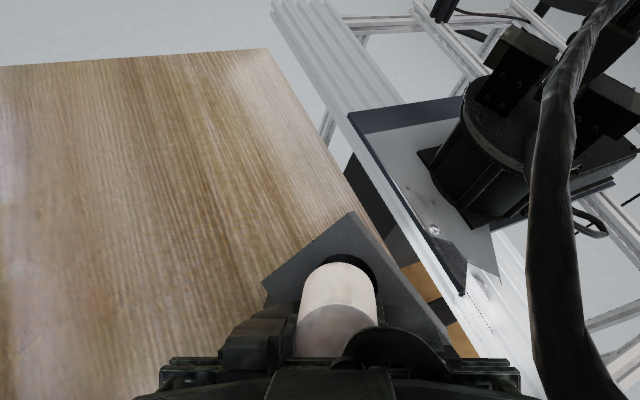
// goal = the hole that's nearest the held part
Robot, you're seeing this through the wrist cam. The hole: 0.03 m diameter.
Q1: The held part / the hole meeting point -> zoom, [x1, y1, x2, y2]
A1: [270, 210, 440, 380]
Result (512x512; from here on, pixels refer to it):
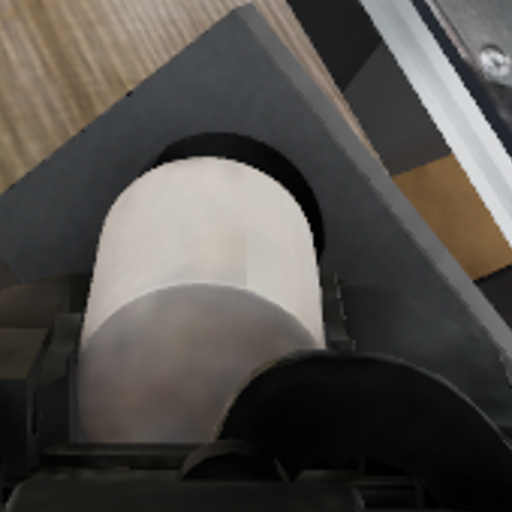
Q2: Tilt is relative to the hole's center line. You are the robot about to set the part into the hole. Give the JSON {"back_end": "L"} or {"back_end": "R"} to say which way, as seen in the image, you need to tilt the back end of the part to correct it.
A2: {"back_end": "L"}
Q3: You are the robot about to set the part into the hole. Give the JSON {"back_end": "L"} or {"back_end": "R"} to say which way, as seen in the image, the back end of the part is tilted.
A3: {"back_end": "R"}
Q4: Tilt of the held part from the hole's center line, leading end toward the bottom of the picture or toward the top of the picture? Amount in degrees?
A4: 16 deg up
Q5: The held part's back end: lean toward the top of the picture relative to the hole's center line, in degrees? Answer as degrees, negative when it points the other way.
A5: -16
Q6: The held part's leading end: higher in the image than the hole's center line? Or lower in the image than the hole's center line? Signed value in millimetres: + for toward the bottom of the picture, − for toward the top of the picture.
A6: -0.6
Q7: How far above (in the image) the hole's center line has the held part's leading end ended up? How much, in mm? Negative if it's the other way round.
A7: 0.6
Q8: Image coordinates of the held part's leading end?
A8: (206, 253)
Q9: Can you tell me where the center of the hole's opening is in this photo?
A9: (221, 234)
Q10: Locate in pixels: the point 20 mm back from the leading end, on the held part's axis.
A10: (204, 340)
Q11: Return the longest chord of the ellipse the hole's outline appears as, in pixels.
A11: 209
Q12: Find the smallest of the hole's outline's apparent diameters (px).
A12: 197
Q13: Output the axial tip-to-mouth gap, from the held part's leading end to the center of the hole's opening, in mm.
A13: 13.3
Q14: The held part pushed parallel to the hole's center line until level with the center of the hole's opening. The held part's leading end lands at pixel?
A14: (220, 230)
